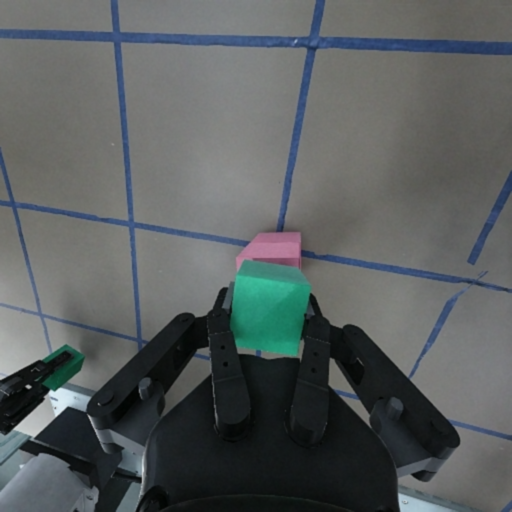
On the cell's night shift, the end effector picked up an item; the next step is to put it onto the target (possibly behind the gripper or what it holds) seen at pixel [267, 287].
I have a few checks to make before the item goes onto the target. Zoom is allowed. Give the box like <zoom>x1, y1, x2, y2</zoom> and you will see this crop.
<zoom>210, 230, 330, 350</zoom>
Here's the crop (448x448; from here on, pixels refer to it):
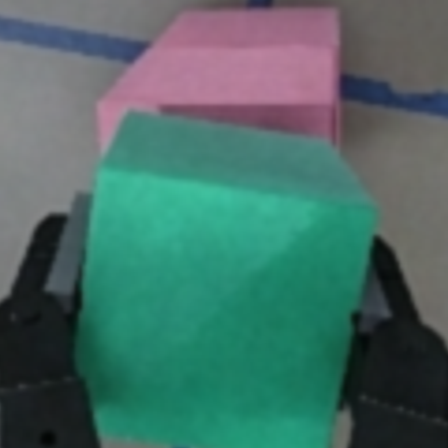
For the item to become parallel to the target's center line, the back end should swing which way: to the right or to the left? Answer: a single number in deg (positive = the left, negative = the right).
7
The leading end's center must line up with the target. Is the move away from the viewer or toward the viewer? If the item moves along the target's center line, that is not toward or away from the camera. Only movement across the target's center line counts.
Away
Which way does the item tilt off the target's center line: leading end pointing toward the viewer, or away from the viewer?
Away
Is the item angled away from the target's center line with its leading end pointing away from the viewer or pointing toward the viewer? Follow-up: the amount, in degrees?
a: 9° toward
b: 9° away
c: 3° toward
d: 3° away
b
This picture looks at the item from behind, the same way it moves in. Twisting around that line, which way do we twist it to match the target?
Counterclockwise.
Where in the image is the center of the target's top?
(215, 215)
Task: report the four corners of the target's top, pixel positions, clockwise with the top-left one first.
(95, 102), (334, 104), (331, 326), (112, 312)
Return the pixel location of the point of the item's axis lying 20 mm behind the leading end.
(212, 258)
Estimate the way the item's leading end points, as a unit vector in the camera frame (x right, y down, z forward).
[0.04, -0.18, 0.98]
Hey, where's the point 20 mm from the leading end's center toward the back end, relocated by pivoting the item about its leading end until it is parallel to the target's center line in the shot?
(197, 268)
